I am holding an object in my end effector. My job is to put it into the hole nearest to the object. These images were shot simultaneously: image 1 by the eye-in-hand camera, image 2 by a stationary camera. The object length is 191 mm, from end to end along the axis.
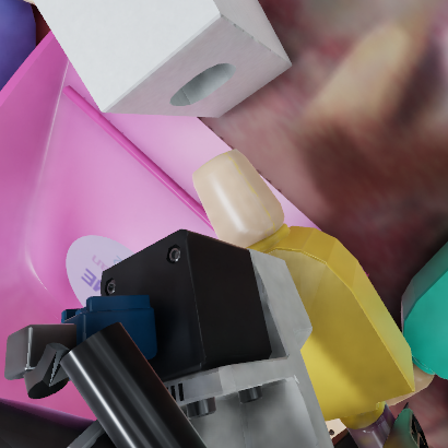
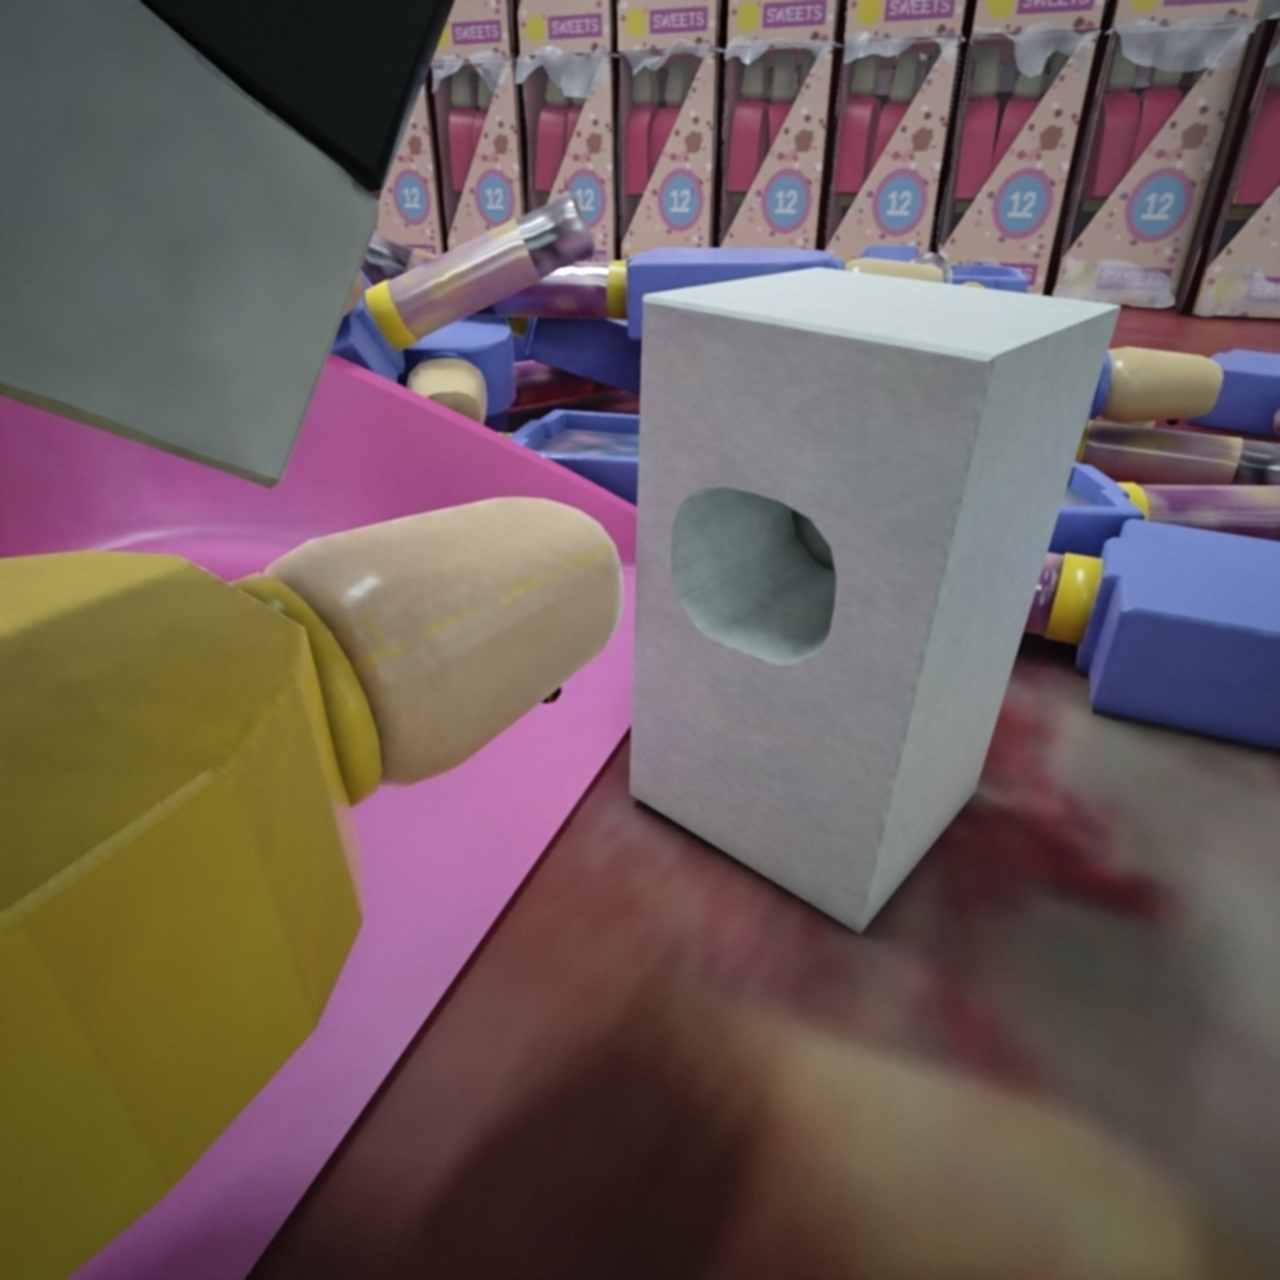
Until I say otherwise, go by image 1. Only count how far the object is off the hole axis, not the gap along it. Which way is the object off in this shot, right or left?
It's off to the left.
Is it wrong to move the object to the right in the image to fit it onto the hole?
No
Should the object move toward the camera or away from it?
away
